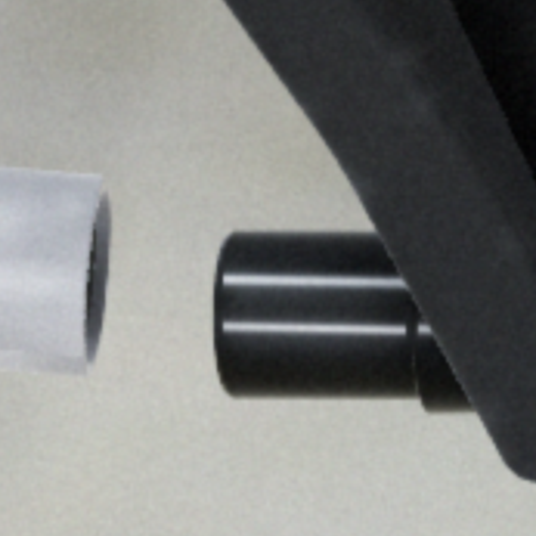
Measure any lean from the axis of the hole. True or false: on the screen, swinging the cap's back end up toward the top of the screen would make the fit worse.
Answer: True
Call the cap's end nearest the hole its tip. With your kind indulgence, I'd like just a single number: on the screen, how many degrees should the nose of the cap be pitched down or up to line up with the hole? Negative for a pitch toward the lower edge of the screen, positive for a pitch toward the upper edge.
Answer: +5°
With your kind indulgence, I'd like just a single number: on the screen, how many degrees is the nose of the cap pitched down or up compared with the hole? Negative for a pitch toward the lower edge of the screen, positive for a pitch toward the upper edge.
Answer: -5°
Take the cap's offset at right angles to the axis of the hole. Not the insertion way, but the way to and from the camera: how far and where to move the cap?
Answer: 3.8 mm closer to the camera
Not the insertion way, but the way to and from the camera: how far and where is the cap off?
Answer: 3.8 mm too far from the camera
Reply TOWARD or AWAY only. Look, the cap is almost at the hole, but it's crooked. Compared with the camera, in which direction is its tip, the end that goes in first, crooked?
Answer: AWAY
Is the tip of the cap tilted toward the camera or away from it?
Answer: away
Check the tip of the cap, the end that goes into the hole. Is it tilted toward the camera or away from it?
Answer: Away from it
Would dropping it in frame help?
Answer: No
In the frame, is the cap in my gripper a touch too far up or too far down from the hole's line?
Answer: down
